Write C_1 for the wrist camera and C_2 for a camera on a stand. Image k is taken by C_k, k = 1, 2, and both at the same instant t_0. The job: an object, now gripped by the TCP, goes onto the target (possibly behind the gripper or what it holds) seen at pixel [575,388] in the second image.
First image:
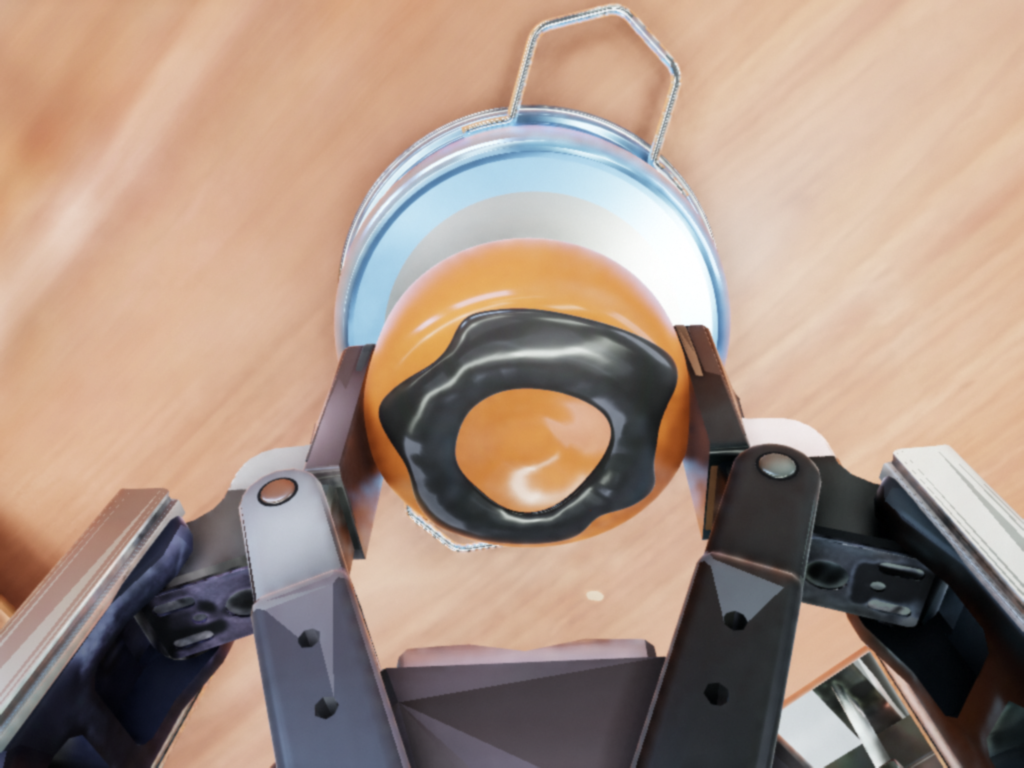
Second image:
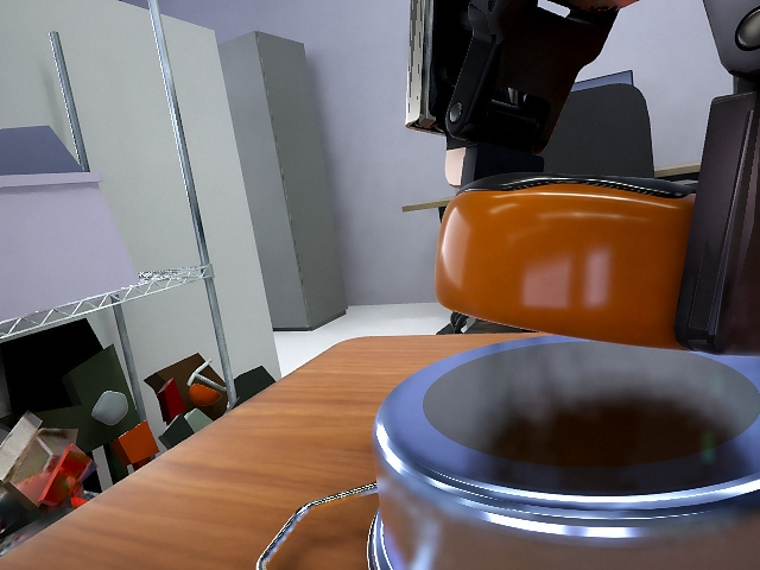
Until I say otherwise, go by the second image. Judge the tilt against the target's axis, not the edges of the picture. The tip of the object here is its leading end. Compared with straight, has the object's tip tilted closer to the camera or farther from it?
Closer to the camera.
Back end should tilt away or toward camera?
toward
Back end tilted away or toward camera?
away
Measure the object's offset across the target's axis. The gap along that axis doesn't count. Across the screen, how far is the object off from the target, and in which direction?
1.1 mm to the right
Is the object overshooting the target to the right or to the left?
right
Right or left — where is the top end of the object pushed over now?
It is pushed over to the right.
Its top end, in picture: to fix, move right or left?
left
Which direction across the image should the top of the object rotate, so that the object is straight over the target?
Left
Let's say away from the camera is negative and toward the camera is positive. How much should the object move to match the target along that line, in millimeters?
-0.9 mm
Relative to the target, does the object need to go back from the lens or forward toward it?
Back from the lens, 0.9 mm.
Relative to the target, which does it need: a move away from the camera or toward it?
away
